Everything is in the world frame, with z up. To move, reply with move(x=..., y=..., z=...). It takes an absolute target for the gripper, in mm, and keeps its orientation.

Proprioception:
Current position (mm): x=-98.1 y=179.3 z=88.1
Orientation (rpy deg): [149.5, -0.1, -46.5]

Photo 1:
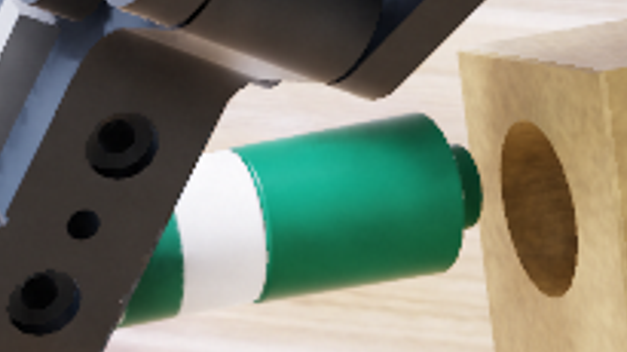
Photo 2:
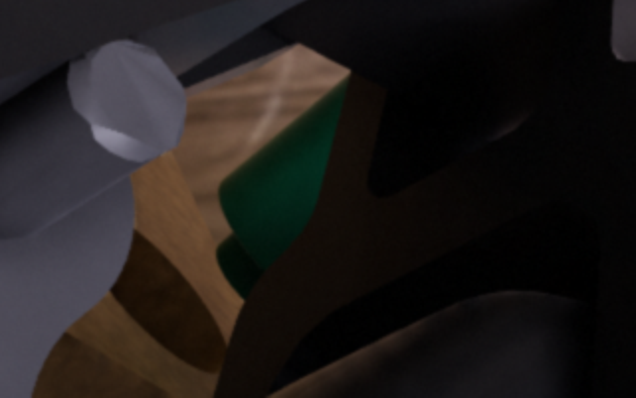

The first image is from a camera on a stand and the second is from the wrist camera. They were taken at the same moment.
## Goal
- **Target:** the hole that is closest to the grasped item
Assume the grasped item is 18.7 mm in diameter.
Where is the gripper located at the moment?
x=-98.1 y=179.3 z=88.1
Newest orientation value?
[149.5, -0.1, -46.5]
